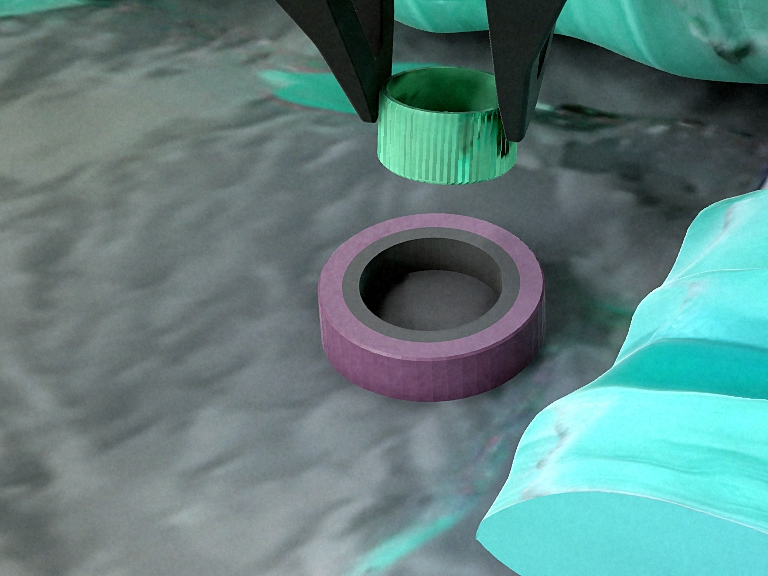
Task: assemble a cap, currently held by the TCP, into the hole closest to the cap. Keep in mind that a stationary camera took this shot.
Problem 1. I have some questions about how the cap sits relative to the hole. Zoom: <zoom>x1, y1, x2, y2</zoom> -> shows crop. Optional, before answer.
<zoom>170, 40, 560, 430</zoom>
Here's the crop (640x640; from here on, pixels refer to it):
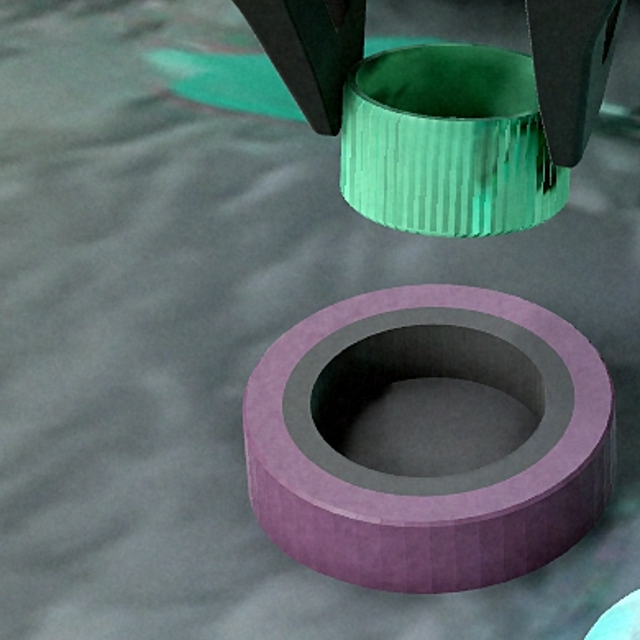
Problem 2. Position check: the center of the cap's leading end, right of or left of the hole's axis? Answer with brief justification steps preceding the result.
Leading end at (454, 196), hole at (428, 399)
Gap along the axis ≈ 37.5 mm
Pushed straight in, it lands at (462, 403)
Its miss has a component of 34.0 px right
Scale that way ≈ 6.98 px/mm
Offset = 34.0 / 6.98 = 4.9 mm
Answer: right
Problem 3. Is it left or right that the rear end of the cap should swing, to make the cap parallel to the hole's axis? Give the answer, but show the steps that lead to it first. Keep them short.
Leading end at (454, 196)
10 mm back along its center line: (456, 129)
If it were straight, that would be at (452, 138)
The difference has a component of 5.2 px right
At about 7.3 px/mm, that's 5.2 / 7.3 = 0.7 mm
Its rear end leans asin(0.7 / 10) = 4° that way, so its leading end points left
Answer: left
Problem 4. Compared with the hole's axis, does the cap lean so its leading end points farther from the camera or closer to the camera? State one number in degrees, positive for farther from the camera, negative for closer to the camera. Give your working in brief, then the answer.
If it were straight, the cap would be seen about 52° from end-on
It's seen about 68° from end-on
Its rear end leans 68 - 52 = 16° farther from the camera, so its leading end points closer to the camera
Answer: -16
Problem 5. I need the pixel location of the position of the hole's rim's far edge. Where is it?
(425, 324)
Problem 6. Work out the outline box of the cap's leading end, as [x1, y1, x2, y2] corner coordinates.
[340, 154, 568, 240]
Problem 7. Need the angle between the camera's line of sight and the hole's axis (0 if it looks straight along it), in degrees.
50°
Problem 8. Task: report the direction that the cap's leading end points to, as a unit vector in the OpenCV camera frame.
[-0.02, 0.91, 0.42]
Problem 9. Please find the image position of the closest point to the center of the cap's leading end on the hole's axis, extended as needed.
(418, 192)
